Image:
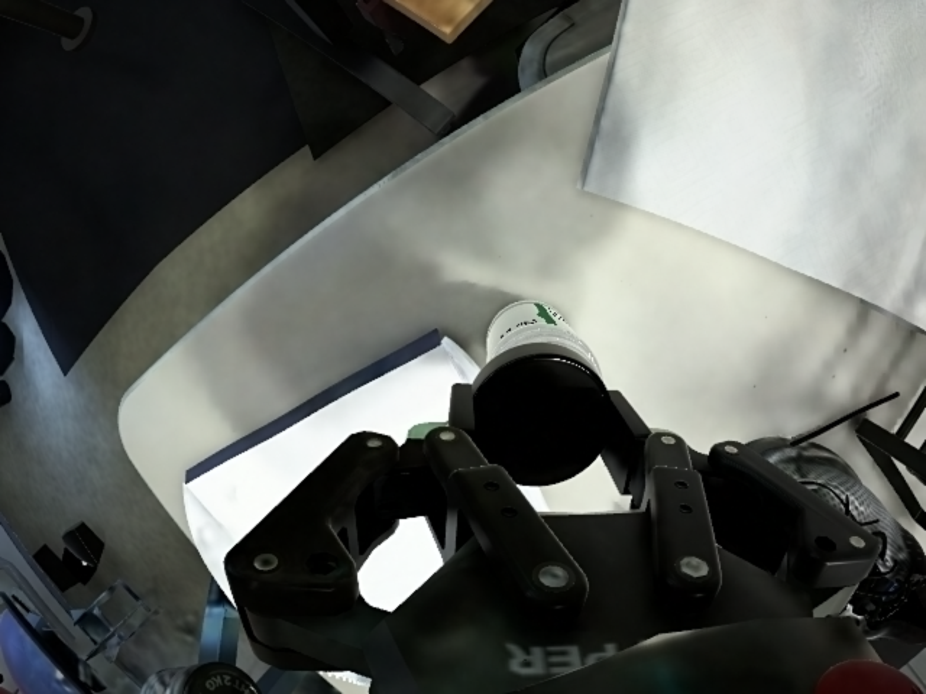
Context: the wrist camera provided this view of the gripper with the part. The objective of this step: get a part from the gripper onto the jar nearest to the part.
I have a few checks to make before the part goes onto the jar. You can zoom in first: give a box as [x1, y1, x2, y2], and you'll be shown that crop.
[430, 290, 690, 550]
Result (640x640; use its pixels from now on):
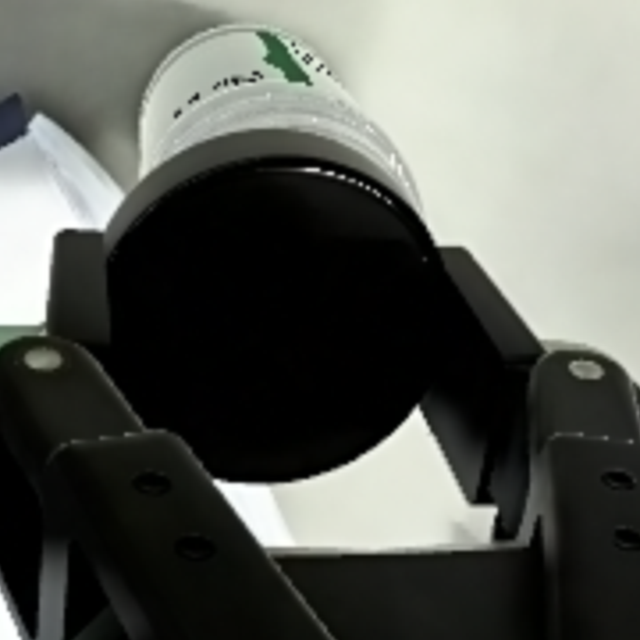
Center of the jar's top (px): [290, 266]
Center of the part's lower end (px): [262, 293]
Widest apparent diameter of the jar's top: 282 px
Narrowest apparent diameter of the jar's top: 263 px
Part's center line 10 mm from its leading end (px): [271, 324]
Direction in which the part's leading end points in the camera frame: [0.02, -0.29, 0.96]
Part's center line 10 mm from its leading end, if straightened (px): [269, 319]
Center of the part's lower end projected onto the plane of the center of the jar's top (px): [257, 272]

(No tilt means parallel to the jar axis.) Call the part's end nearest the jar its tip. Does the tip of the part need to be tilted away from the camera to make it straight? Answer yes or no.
yes

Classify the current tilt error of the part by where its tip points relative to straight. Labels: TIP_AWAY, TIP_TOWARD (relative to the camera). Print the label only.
TIP_TOWARD

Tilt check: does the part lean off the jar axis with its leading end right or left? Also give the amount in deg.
1° left

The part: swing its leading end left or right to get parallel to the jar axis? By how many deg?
1° right
